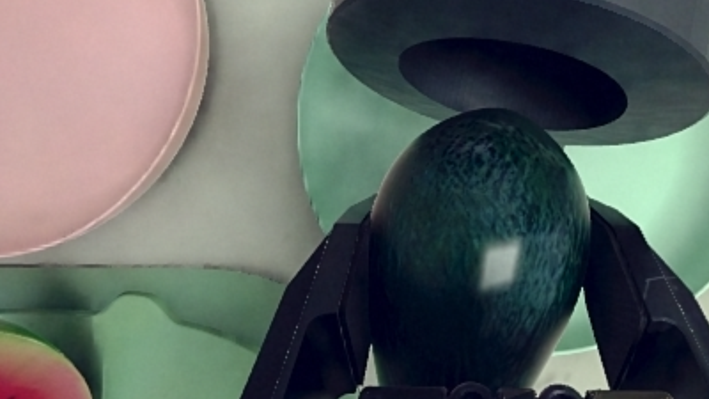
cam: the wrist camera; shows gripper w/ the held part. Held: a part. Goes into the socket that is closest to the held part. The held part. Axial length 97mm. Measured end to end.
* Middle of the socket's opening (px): (508, 94)
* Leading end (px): (503, 111)
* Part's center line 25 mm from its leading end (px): (485, 201)
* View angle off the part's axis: 73°
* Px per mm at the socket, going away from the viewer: 1.4
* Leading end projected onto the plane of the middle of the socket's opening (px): (506, 100)
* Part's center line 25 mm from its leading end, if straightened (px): (485, 200)

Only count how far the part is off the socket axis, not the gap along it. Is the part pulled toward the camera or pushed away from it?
pushed

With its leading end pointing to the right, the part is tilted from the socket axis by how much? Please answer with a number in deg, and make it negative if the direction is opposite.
0
